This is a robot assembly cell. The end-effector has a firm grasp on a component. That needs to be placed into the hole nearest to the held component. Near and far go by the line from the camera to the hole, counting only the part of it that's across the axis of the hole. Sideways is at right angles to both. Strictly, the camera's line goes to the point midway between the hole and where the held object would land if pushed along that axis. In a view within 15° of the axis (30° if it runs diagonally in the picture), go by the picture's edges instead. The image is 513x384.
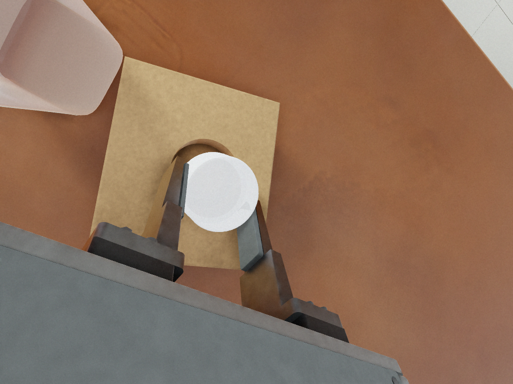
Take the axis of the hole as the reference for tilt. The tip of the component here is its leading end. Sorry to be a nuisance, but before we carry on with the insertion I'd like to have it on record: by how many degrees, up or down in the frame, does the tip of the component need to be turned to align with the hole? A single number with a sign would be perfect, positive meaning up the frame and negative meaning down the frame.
-14°
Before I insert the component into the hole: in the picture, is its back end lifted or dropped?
Dropped
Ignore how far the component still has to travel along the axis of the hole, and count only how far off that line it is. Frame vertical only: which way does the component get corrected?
Toward the top
